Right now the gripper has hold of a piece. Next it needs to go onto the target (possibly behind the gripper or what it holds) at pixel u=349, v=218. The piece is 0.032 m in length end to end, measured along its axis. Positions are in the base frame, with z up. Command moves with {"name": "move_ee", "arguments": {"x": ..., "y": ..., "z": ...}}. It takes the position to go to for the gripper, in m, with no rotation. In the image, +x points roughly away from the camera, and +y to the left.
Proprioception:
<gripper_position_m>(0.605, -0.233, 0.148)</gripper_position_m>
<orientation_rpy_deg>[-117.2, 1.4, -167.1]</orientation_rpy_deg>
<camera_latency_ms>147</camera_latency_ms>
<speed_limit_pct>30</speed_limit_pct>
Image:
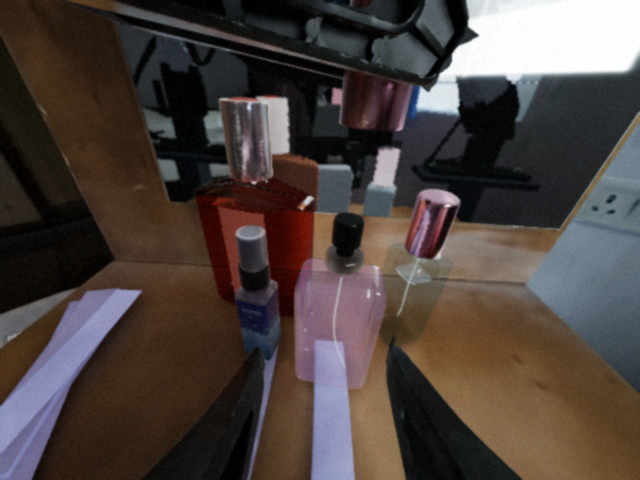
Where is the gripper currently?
(0.605, -0.233, 0.148)
